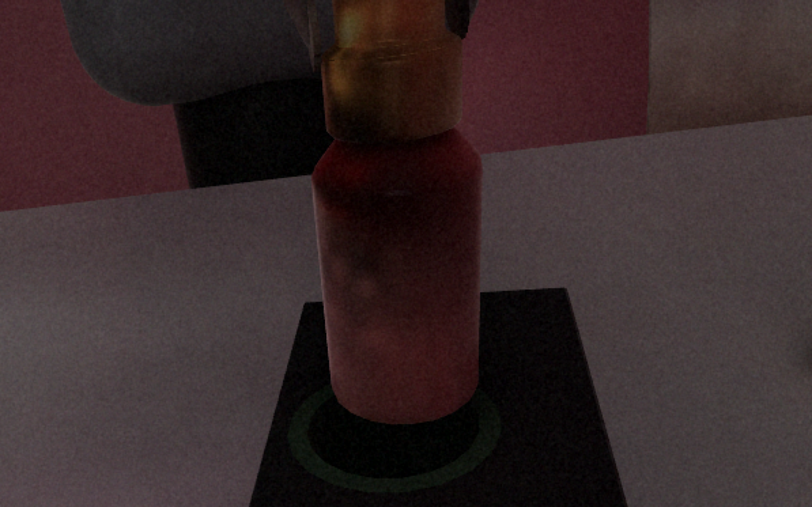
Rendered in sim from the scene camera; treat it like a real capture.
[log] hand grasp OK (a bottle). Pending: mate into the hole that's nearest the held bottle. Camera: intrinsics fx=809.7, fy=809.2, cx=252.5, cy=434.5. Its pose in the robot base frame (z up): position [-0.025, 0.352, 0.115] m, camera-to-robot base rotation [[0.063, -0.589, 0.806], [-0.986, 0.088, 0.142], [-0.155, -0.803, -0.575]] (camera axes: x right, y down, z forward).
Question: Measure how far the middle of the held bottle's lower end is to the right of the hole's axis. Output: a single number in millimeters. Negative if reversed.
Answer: 2
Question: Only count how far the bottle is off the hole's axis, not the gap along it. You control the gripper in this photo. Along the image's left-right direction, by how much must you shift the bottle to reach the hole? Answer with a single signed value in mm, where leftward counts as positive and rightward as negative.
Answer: +2 mm
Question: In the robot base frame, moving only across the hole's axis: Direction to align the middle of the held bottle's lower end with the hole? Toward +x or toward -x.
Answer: -x
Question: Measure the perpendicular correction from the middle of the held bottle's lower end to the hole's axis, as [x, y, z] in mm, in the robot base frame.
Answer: [-4.2, 2.1, 0.0]
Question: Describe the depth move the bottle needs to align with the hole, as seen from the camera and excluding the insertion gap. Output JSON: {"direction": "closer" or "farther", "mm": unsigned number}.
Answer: {"direction": "closer", "mm": 4}
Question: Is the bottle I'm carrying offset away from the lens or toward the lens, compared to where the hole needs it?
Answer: It's offset away from the lens.
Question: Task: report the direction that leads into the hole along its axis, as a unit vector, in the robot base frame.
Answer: [0.00, 0.00, -1.00]
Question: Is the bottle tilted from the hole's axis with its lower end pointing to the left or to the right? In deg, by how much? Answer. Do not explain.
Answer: Left, 1°
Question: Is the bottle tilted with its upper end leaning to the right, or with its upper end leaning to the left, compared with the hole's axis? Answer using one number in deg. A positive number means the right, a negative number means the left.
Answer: 1
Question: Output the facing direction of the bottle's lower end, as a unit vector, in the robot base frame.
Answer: [-0.03, 0.02, -1.00]
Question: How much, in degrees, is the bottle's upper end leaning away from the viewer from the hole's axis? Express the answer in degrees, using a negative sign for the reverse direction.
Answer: 2
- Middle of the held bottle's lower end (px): (404, 392)
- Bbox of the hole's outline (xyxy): [307, 377, 479, 478]
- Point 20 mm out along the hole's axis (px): (382, 285)
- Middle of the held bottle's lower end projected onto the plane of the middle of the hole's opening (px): (404, 404)
